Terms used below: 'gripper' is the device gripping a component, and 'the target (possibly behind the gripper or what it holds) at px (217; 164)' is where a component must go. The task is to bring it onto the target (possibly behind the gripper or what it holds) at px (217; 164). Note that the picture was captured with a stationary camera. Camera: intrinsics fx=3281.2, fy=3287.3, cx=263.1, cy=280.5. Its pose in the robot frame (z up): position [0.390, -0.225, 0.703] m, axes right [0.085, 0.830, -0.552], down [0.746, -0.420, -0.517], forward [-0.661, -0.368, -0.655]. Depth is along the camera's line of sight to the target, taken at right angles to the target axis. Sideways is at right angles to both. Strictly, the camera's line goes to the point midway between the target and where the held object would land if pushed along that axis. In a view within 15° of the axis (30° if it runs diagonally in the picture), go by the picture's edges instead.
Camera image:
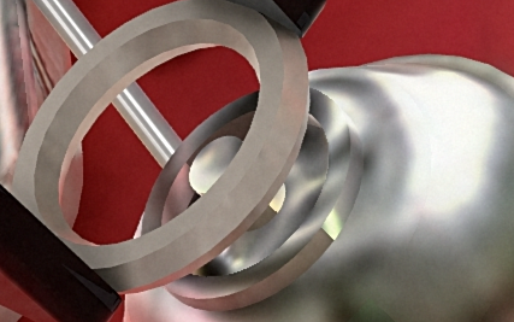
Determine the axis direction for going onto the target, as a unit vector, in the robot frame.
[0.00, 0.00, -1.00]
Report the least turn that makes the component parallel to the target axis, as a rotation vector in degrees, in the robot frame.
[1, 0, 0]
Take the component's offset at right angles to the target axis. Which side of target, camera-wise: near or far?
Far.
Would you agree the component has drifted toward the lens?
No
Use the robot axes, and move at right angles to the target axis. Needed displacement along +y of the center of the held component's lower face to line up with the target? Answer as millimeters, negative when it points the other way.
3.8
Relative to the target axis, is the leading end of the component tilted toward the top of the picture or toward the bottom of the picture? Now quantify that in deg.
1 deg down
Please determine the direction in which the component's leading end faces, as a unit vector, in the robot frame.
[0.01, -0.02, -1.00]
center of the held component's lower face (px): (171, 156)
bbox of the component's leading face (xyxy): [33, 18, 316, 300]
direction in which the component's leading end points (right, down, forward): [0.54, 0.53, 0.66]
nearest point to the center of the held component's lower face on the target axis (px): (198, 146)
